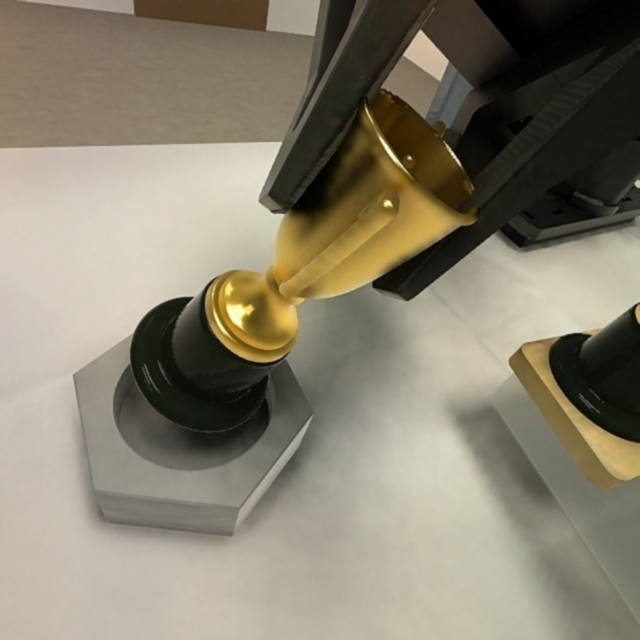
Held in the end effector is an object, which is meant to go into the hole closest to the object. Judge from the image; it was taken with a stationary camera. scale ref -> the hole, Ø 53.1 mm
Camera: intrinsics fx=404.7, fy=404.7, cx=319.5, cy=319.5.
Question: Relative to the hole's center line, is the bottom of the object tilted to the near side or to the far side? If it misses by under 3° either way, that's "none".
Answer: far side

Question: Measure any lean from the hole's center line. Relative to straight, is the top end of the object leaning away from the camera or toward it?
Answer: It leans 8 degrees toward the camera.

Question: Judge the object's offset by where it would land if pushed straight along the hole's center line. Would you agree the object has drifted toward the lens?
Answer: No

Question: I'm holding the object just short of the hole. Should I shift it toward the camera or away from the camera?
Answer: I should shift it toward the camera.

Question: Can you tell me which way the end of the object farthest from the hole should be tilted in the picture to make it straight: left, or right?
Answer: Left

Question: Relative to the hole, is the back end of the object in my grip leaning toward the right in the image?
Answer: Yes

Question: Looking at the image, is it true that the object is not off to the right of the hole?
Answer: No

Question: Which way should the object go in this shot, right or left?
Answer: It should go left.

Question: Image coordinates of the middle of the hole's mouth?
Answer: (198,393)

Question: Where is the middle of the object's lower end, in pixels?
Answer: (205,360)

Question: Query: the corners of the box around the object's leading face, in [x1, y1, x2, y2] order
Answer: [129, 298, 267, 432]

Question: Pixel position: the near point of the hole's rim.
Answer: (195,470)

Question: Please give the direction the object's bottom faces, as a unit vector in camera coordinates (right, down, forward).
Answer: [-0.61, 0.47, 0.64]

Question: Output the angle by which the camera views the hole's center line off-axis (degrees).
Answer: 30°

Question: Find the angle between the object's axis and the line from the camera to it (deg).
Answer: 35°

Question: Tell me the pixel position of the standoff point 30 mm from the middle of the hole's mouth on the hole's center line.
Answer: (199,341)

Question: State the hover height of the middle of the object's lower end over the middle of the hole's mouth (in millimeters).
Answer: 11 mm

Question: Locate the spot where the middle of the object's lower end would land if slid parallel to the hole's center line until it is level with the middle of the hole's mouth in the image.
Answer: (204,379)

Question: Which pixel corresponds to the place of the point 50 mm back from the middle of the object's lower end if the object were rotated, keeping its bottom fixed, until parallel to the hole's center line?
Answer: (210,244)
